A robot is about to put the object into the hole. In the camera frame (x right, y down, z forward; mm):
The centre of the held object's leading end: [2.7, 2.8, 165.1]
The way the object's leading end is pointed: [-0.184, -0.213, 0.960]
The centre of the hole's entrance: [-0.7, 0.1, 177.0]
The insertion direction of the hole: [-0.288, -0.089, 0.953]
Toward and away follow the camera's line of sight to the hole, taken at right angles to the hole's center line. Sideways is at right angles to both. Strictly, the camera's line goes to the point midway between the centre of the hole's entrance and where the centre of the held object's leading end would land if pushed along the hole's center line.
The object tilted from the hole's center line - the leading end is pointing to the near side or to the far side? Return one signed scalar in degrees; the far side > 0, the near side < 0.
3

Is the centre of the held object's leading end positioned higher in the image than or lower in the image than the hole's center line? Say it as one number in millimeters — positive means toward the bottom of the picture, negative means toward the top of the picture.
1.6

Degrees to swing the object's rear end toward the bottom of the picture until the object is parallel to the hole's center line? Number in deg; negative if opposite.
-9
